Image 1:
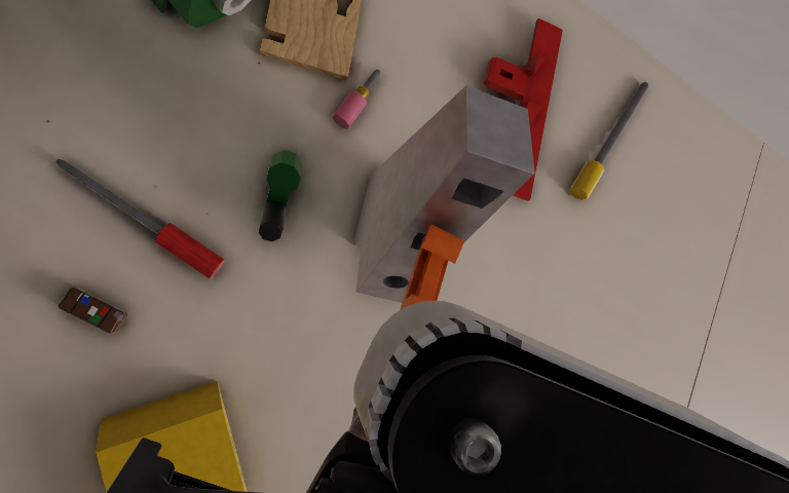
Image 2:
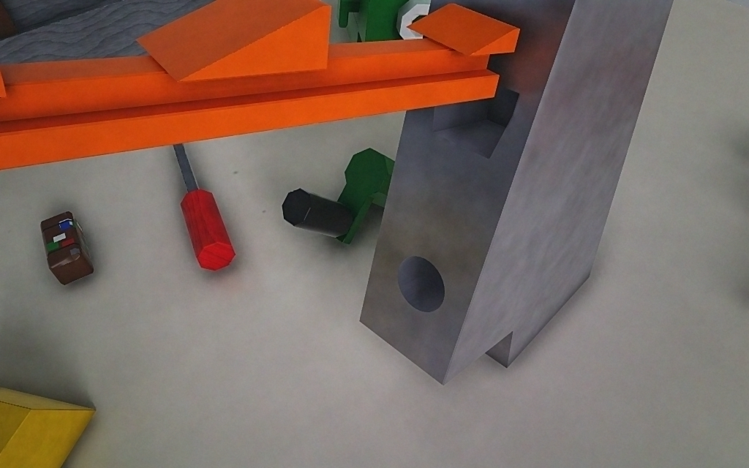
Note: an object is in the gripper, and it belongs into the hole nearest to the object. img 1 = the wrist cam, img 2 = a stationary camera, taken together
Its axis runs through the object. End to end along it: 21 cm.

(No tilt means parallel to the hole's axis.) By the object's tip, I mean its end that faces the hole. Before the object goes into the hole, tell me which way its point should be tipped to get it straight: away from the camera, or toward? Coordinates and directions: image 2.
Away
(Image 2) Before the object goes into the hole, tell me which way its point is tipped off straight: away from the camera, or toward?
Toward
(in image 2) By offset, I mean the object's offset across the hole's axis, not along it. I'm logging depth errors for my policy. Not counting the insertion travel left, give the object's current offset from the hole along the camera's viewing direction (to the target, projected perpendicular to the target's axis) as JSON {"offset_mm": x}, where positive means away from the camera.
{"offset_mm": -6.4}
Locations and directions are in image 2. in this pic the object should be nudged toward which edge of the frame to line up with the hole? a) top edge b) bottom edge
b
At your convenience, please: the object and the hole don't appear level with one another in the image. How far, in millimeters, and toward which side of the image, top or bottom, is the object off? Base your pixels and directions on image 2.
Toward the top, 13.0 mm
